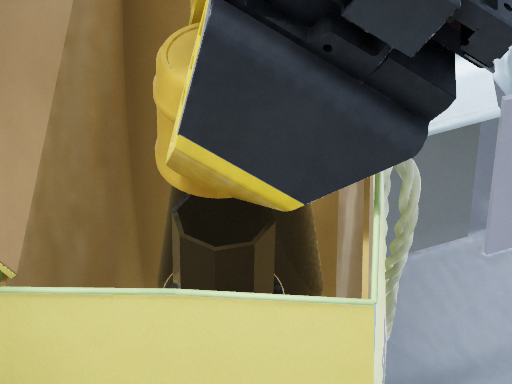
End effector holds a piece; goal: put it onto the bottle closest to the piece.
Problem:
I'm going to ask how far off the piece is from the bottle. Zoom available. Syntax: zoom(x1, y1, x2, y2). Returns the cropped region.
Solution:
zoom(140, 40, 380, 280)
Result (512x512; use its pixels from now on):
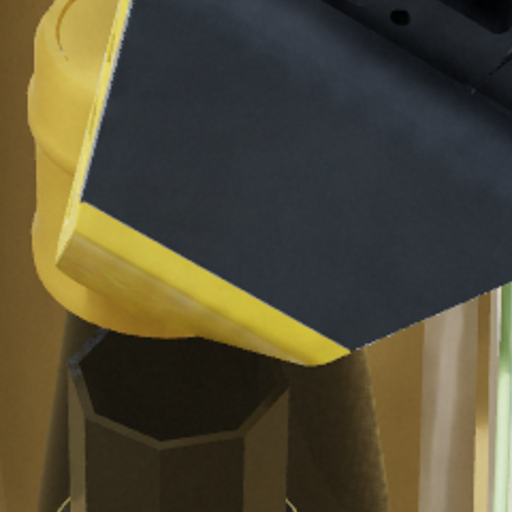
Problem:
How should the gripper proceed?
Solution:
Move the piece 1.1 mm right and 5.1 mm to the near side. Then slide it straight on.
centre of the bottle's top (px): (178, 373)
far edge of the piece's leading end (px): (167, 166)
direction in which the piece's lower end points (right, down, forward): [-0.01, 0.76, 0.65]
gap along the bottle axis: 16.1 mm
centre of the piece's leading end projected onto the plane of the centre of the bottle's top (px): (169, 346)
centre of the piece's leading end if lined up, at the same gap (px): (177, 276)
